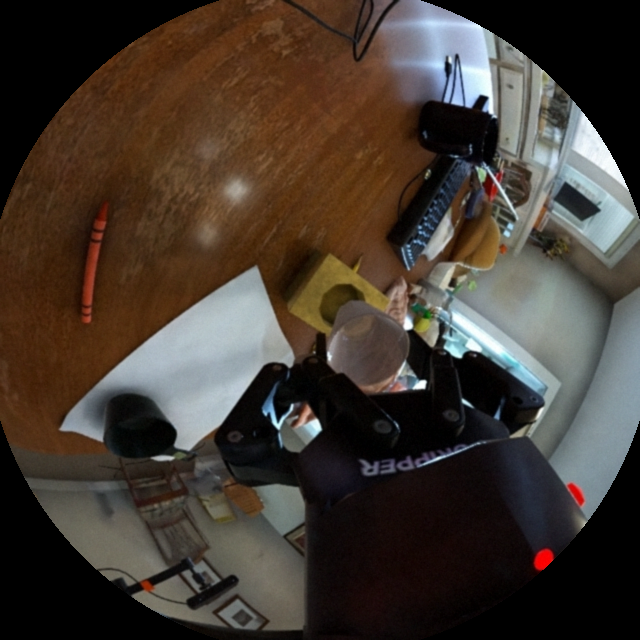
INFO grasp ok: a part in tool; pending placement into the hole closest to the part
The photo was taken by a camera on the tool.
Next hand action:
Swing the part's back end 7.6° right and 9.5° up in the image, pivoting on its leading end. Move the part 5 mm left and 5 mm up in the image. Then push it straight in.
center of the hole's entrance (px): [343, 307]
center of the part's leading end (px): [355, 318]
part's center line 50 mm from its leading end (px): [366, 347]
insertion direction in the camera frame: [-0.16, -0.26, 0.95]
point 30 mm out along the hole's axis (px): [352, 315]
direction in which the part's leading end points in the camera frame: [-0.03, -0.42, 0.91]
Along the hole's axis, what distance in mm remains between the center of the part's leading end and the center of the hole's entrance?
Can't tell exactly from this far: probably 16 to 39 mm. A closer look would help.
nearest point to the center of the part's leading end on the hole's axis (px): [349, 312]
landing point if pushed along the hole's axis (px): [348, 312]
